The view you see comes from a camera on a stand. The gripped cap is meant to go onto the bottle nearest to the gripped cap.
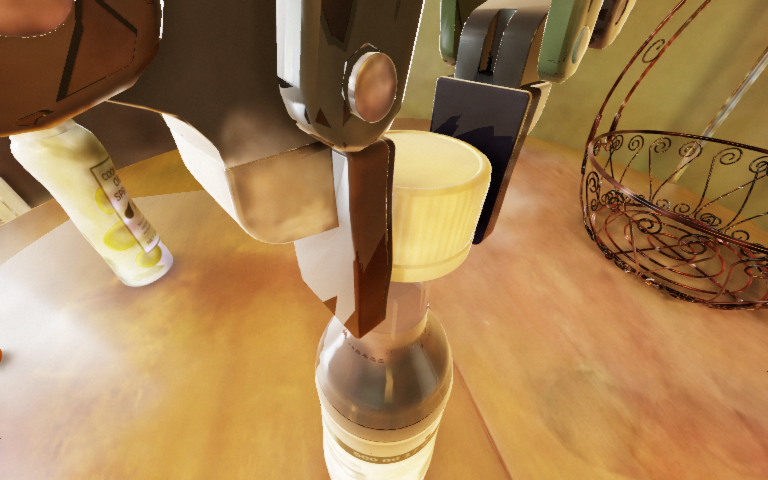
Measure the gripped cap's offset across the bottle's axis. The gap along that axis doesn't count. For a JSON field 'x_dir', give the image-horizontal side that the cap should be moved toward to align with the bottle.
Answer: left
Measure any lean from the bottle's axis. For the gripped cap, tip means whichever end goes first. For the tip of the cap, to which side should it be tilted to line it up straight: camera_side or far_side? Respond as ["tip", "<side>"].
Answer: ["tip", "far_side"]
